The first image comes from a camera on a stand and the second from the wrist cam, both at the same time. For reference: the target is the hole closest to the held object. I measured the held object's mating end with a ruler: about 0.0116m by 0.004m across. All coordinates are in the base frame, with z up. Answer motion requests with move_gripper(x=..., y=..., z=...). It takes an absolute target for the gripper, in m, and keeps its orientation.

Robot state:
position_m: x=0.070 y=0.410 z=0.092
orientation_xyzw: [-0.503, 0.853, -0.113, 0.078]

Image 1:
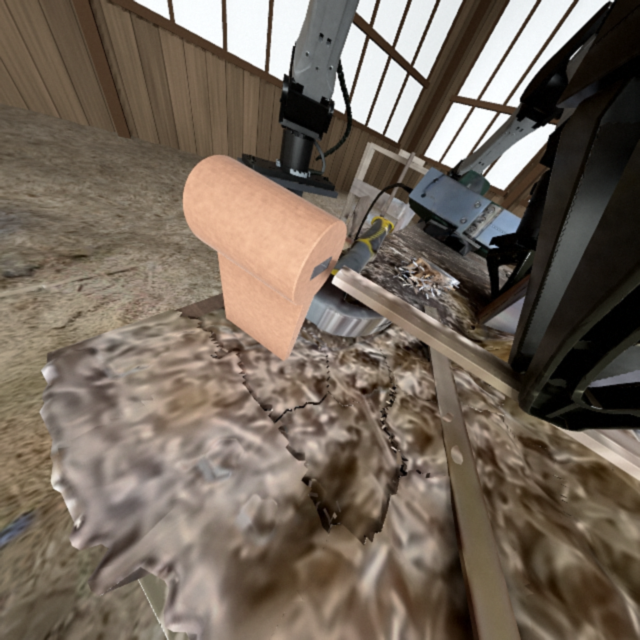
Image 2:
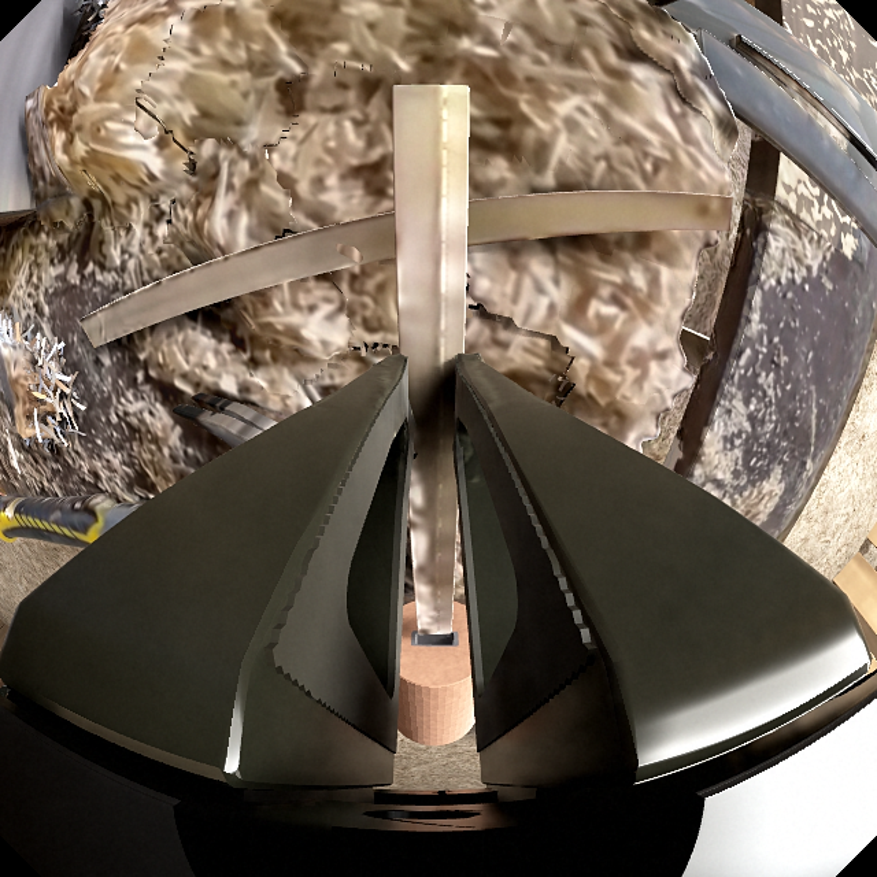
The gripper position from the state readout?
x=0.070 y=0.410 z=0.092
